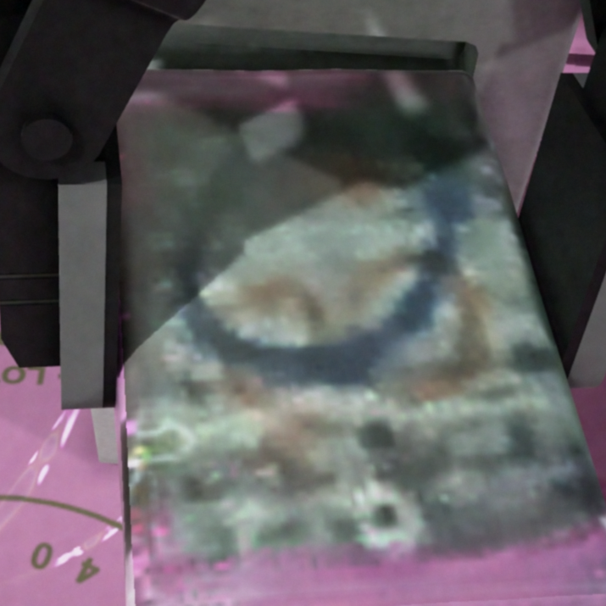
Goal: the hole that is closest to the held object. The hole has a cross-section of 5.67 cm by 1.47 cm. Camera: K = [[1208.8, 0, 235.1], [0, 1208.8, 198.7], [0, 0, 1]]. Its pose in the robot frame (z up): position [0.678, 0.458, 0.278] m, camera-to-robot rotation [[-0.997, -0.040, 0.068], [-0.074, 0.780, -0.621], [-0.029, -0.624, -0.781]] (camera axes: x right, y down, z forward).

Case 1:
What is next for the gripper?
Swing the held object's tail end 10 deg to the left, pivoting on its leading end. Twist it 5 deg anticlockwise, as seen from its tail end. Move the held object 1.5 mm toward the viewer. Then slide it straight in.
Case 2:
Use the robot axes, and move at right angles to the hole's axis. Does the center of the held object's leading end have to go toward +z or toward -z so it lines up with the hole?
+z
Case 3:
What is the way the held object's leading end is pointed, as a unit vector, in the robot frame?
[0.18, -0.98, 0.03]
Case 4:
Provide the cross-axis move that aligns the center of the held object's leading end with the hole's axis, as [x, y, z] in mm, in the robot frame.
[0.0, 0.0, 1.5]
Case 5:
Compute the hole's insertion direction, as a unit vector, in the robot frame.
[0.00, -1.00, 0.00]
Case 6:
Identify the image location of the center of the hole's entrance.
[287, 65]
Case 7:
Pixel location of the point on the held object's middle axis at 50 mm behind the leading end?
[337, 384]
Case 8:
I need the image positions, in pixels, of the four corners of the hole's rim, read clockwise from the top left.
[100, 18], [481, 42], [465, 110], [107, 86]
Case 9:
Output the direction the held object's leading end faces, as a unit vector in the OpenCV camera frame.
[-0.10, -0.79, 0.60]
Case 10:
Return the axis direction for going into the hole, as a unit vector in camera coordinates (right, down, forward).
[0.07, -0.78, 0.62]
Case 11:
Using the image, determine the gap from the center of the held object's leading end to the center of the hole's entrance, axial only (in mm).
4.7 mm
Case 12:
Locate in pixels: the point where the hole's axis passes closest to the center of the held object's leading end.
[286, 87]
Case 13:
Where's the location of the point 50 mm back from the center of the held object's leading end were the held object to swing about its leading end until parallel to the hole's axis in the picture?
[267, 381]
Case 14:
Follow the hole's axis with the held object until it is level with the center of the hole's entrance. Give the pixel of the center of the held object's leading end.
[287, 72]
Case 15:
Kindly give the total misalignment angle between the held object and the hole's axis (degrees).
10 deg
